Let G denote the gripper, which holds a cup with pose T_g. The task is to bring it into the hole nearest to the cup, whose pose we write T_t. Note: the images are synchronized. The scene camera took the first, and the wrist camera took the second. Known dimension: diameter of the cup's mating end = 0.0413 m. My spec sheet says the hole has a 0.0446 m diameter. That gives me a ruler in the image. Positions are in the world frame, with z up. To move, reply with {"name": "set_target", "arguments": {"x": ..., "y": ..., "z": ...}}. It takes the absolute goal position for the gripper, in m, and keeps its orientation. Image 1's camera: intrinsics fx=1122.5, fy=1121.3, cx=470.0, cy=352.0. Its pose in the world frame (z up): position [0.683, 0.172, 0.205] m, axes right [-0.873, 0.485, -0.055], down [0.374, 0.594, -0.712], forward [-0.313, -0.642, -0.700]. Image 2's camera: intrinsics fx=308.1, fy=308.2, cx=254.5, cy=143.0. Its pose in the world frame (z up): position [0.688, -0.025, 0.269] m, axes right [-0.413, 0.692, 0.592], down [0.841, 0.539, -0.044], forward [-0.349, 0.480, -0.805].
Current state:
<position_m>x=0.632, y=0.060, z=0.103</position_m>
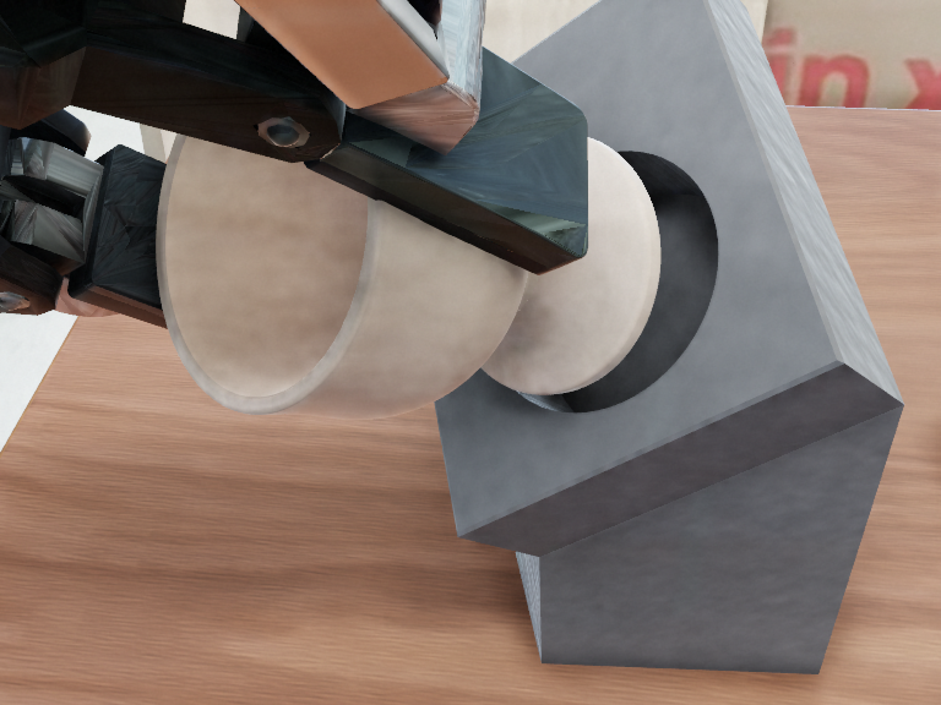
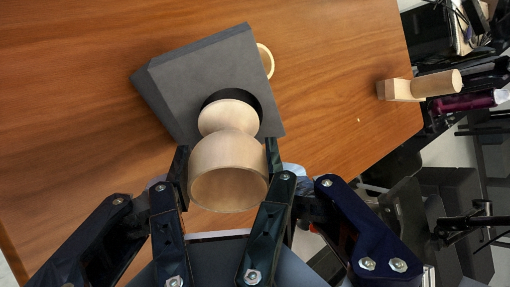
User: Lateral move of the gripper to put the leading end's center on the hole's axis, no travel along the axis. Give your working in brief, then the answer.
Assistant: Now at x=0.632, y=0.060, z=0.103
Move by x=-0.001, y=0.002, z=0.001
x: 0.632 - 0.001 = 0.631
y: 0.060 + 0.002 = 0.062
z: 0.103 + 0.001 = 0.104
=> {"name": "set_target", "arguments": {"x": 0.631, "y": 0.062, "z": 0.104}}
